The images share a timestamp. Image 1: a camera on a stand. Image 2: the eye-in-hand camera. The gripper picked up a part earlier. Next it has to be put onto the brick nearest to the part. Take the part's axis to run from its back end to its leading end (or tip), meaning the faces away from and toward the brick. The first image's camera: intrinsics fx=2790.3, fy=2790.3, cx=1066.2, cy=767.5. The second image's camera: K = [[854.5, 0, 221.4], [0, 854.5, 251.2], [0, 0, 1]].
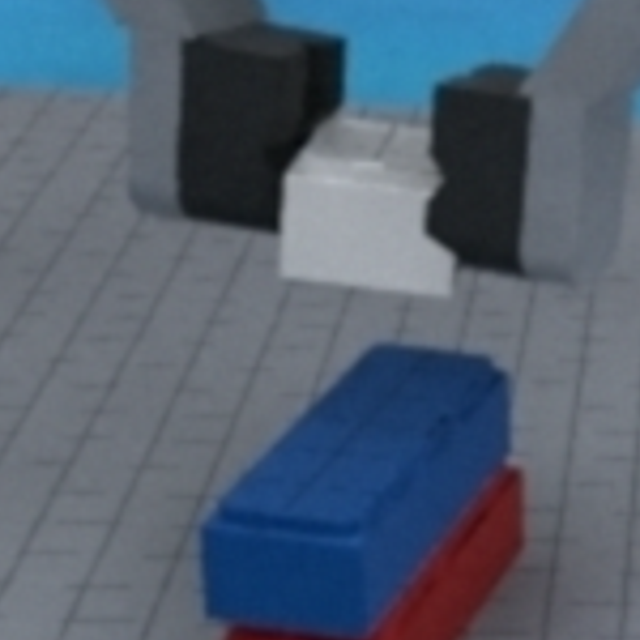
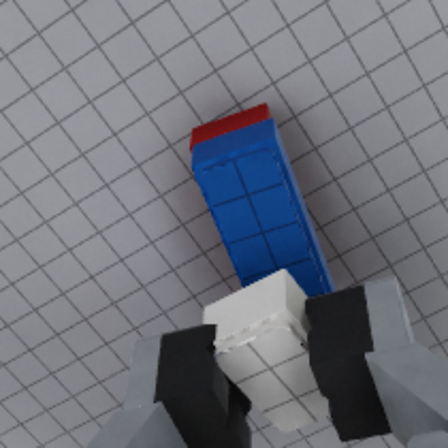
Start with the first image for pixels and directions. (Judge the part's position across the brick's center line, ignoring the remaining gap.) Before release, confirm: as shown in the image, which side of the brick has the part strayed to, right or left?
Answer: Right
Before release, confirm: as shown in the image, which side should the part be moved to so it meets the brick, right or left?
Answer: Left
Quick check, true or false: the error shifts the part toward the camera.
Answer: False
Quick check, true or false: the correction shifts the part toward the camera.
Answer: True
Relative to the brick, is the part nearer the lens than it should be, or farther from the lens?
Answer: Farther
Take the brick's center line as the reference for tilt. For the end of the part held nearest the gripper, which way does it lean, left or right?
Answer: right
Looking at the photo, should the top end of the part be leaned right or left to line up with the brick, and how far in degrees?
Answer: Left, 5°
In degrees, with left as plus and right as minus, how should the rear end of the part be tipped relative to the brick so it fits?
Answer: +5°
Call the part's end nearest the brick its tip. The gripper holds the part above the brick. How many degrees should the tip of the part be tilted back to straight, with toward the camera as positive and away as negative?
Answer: -6°
